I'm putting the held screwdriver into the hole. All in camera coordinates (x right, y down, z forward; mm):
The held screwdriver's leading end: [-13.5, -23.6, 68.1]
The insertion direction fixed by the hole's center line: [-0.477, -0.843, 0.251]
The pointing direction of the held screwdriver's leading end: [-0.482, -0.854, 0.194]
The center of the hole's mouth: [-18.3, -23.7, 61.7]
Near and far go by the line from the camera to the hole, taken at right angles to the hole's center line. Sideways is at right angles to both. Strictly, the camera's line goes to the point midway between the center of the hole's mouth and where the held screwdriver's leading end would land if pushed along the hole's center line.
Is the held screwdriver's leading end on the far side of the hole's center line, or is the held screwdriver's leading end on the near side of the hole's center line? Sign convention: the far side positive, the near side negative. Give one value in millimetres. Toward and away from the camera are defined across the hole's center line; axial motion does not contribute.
6.7
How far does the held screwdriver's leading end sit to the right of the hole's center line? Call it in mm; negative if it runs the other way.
4.4
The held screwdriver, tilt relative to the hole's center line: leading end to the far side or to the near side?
Near side
